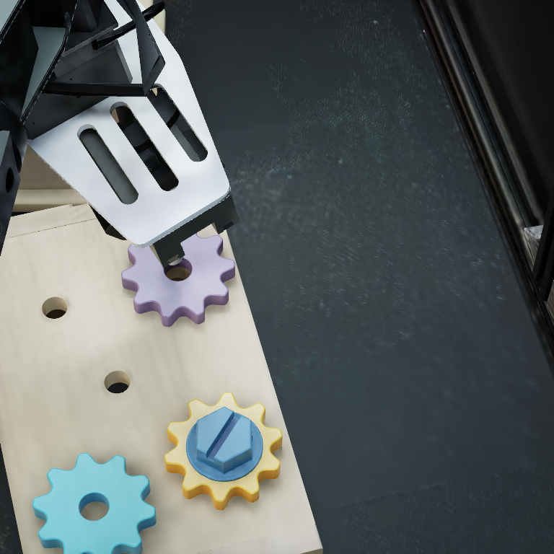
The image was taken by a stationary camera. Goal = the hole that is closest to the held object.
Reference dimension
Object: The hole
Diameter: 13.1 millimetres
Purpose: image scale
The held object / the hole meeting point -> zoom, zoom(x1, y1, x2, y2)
zoom(130, 220, 230, 320)
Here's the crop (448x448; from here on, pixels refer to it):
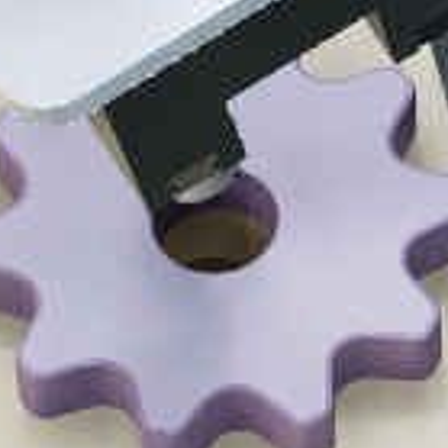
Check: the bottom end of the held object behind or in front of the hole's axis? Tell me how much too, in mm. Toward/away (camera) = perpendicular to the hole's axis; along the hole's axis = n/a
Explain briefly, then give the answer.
Leading end at (192, 153), hole at (215, 219)
Gap along the axis ≈ 7.2 mm
Pushed straight in, it lands at (195, 190)
Its miss has a component of 29.7 px away from the viewer
Scale that way ≈ 8.01 px/mm
Offset = 29.7 / 8.01 = 3.7 mm
=> 3.7 mm behind
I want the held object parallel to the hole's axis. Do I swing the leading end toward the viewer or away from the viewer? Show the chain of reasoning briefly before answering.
Leading end at (192, 153)
10 mm back along its center line: (175, 110)
If it were straight, that would be at (188, 101)
The difference has a component of 7.2 px toward the viewer
At about 8.08 px/mm, that's 7.2 / 8.08 = 0.9 mm
Its tail end leans asin(0.9 / 10) = 5° that way, so its leading end points away from the viewer
=> toward
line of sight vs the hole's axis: 32°
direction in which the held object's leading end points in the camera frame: [0.12, 0.44, 0.89]
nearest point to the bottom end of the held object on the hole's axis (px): (212, 182)
